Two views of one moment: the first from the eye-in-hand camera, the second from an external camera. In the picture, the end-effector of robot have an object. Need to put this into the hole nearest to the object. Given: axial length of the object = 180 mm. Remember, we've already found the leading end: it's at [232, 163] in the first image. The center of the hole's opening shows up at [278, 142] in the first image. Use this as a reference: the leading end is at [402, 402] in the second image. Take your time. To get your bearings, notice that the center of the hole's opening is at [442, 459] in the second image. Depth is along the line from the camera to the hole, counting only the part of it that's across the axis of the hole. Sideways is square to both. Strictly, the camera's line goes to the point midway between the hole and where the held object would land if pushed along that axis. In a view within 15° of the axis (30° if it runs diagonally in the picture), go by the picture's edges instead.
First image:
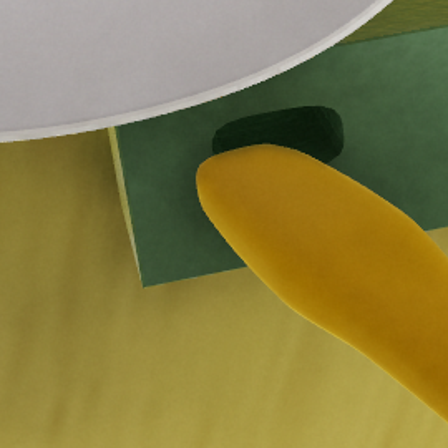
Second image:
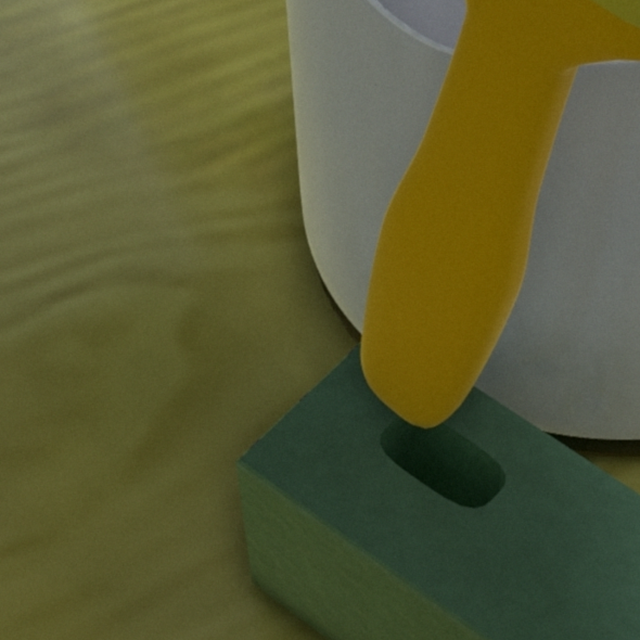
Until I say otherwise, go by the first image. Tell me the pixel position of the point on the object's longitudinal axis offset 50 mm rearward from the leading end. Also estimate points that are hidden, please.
[358, 268]
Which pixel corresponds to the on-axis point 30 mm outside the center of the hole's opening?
[313, 208]
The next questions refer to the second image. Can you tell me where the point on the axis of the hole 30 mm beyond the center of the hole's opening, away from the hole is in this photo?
[443, 349]
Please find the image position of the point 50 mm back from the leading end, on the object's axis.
[456, 239]
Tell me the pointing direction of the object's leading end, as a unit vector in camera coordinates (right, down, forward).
[-0.12, 0.47, 0.87]
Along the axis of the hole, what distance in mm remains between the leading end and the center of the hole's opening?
7.3 mm
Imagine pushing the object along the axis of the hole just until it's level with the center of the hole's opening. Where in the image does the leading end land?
[402, 428]
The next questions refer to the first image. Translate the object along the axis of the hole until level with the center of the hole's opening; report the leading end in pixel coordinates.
[225, 149]
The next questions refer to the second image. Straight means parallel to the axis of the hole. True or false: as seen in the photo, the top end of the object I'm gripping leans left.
False
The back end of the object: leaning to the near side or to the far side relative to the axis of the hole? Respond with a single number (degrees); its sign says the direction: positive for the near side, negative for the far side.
7
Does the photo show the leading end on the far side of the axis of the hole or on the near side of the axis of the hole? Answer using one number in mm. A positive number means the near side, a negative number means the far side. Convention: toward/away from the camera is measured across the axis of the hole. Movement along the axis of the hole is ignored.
-6.2
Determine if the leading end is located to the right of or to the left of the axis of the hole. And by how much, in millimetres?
Left, 6.5 mm
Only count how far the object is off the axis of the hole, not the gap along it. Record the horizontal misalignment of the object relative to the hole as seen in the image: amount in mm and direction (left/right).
6.5 mm left
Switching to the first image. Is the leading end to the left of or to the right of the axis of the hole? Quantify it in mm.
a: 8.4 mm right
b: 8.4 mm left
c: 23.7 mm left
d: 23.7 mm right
b
